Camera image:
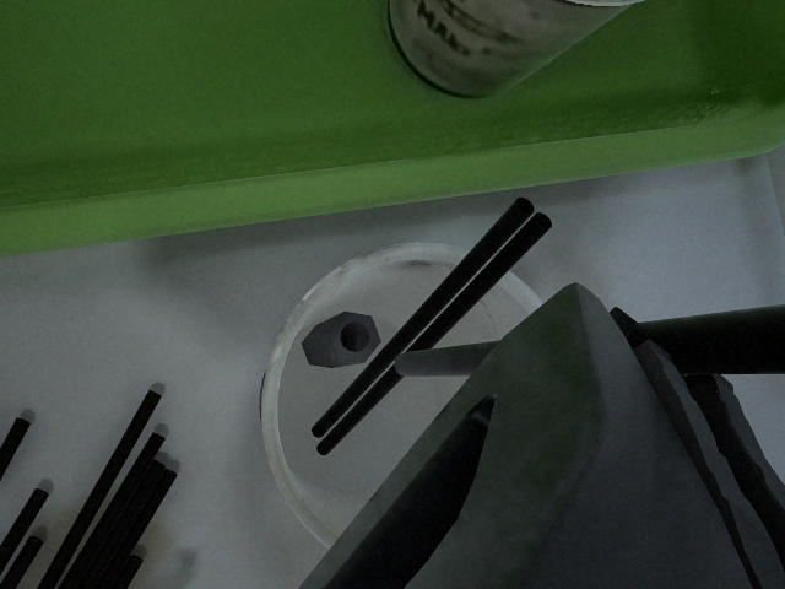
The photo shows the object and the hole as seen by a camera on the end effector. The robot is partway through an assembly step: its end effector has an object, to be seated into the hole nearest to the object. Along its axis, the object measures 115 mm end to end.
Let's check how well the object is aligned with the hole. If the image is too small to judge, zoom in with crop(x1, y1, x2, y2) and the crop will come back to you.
crop(280, 240, 520, 480)
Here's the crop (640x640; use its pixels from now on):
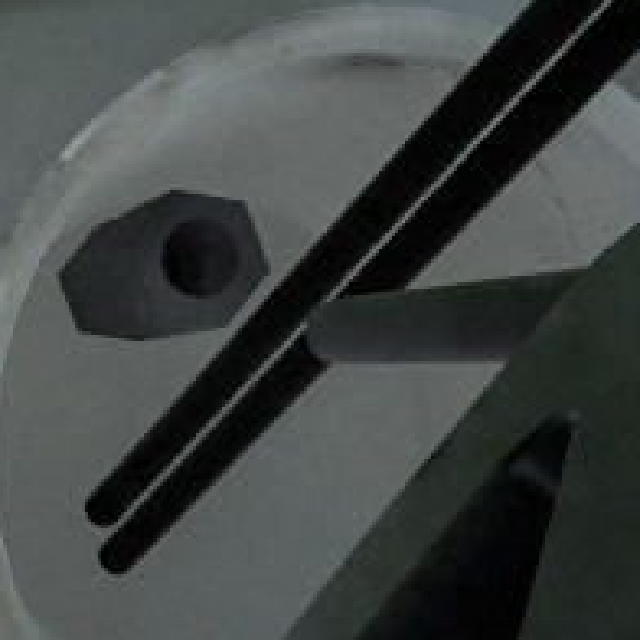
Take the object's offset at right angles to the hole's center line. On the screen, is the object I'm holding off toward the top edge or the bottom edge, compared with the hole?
bottom
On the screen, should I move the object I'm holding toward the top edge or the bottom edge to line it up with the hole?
top
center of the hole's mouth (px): (200, 258)
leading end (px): (336, 331)
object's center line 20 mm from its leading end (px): (421, 326)
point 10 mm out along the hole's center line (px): (223, 250)
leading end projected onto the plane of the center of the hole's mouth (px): (164, 352)
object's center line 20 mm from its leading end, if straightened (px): (429, 320)
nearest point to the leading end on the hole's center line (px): (384, 199)
